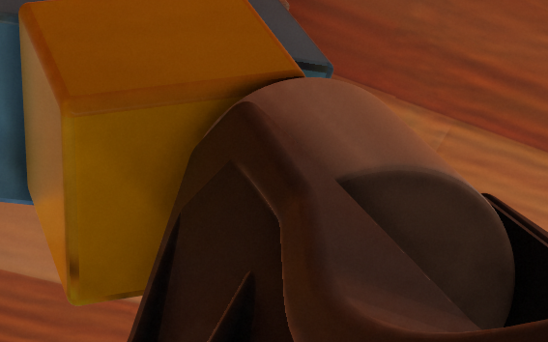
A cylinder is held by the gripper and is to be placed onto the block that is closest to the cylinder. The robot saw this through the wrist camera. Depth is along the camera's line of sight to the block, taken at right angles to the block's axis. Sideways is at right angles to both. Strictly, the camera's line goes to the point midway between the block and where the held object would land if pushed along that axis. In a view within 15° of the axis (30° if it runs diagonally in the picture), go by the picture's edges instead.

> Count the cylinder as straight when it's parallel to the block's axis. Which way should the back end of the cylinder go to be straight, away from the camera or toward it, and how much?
Away from the camera, 12 degrees.
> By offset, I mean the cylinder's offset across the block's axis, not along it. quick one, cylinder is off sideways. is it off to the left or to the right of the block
to the right
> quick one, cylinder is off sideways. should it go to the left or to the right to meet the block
to the left
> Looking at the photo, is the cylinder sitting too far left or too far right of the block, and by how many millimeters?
Too far right, 12.0 mm
